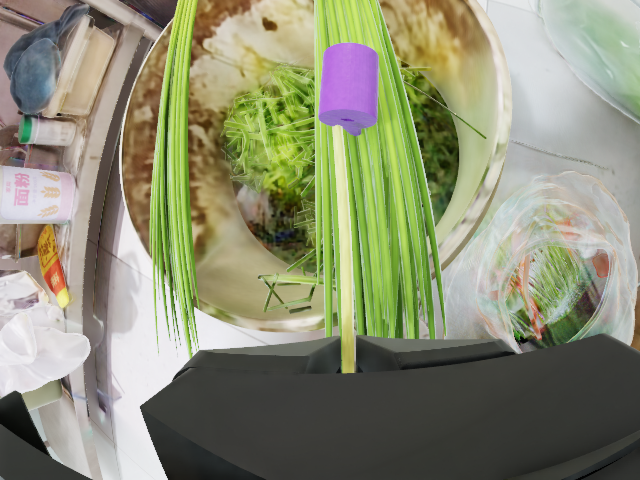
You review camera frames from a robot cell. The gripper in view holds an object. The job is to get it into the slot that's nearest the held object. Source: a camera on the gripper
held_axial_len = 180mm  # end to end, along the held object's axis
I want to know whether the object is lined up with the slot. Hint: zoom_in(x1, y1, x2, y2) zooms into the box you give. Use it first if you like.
zoom_in(270, 100, 390, 220)
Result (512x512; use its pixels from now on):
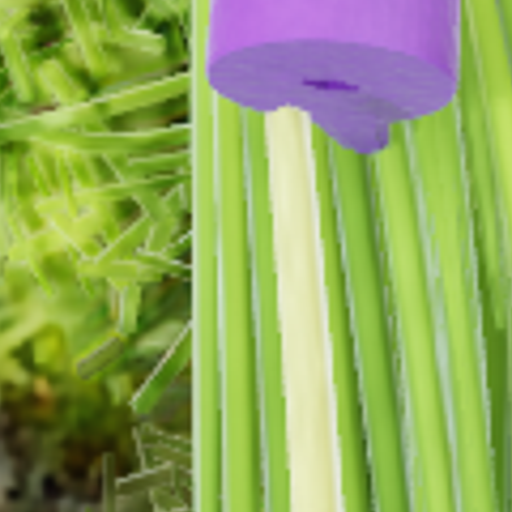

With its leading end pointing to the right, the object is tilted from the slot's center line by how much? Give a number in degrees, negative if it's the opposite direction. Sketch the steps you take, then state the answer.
Leading end at [286, 105]
30 mm back along its center line: [301, 423]
If it were straight, that would be at [263, 426]
The difference has a component of 38.0 px to the right
At about 11.37 px/mm, that's 38.0 / 11.37 = 3.3 mm
Its rear end leans asin(3.3 / 30) = 6° that way, so its leading end points to the left
=> -6

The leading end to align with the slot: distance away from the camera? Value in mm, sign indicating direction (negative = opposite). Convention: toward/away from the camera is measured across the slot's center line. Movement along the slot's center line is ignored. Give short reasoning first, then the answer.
Leading end at [286, 105], slot at [330, 85]
Gap along the axis ≈ 5.1 mm
Pushed straight in, it lands at [289, 55]
Its miss has a component of 27.4 px nearer to the camera
Scale that way ≈ 3.58 px/mm
Offset = 27.4 / 3.58 = 7.7 mm
=> +7.7

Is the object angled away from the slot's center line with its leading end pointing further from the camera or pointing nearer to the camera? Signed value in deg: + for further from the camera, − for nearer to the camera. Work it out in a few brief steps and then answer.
If it were straight, the object would be seen about 71° from end-on
It's seen about 66° from end-on
Its rear end leans 71 - 66 = 5° nearer to the camera, so its leading end points further from the camera
=> +5

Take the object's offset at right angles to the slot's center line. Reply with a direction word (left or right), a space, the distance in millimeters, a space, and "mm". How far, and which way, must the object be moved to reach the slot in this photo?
right 4.1 mm

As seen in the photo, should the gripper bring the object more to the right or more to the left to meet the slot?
It should bring it more to the right.

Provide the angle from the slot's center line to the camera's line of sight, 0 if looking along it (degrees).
70°

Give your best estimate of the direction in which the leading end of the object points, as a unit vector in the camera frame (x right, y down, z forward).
[-0.03, -1.00, 0.04]

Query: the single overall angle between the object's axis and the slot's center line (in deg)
8°
